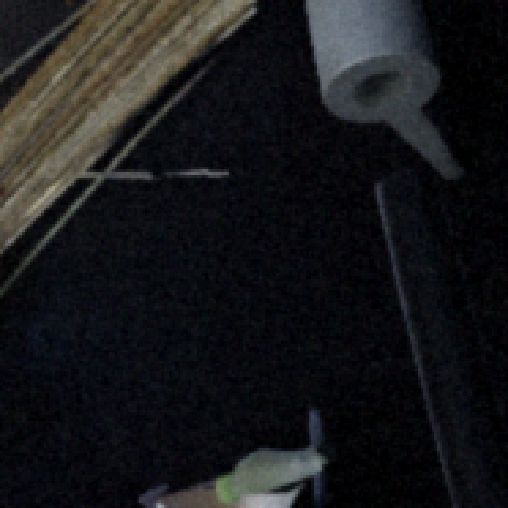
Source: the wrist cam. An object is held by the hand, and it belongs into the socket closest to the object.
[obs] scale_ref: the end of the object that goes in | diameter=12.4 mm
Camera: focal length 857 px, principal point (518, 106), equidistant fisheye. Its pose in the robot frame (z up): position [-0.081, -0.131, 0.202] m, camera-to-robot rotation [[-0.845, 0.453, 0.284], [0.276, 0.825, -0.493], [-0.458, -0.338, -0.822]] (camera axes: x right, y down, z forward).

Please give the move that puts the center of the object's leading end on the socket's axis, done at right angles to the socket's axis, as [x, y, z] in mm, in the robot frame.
[1.2, 0.0, -1.6]
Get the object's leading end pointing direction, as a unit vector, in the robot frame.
[-0.01, -1.00, -0.01]
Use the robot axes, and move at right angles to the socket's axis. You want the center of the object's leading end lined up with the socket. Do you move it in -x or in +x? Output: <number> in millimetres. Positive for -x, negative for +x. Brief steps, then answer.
Move right ≈ -0.3 mm, along [-0.88, 0.00, -0.48]
Move away from the camera ≈ 2.0 mm, along [0.48, 0.00, -0.88]
x: -0.3 × -0.88 + 2.0 × 0.48 = 1.2 mm
Final answer: -1.2
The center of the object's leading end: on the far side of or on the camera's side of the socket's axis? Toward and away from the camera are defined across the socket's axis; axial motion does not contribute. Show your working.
Leading end at (406, 181), socket at (382, 89)
Gap along the axis ≈ 23.6 mm
Pushed straight in, it lands at (382, 84)
Its miss has a component of 5.2 px towards the camera
Scale that way ≈ 2.58 px/mm
Offset = 5.2 / 2.58 = 2.0 mm
Final answer: Camera's side
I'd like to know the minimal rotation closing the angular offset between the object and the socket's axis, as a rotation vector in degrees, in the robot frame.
[-1, 0, 0]
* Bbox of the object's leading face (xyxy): [376, 165, 436, 196]
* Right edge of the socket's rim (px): (412, 82)
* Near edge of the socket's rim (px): (378, 73)
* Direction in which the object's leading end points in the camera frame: [-0.27, -0.82, 0.50]
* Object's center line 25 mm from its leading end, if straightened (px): (435, 297)
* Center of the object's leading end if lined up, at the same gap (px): (406, 186)
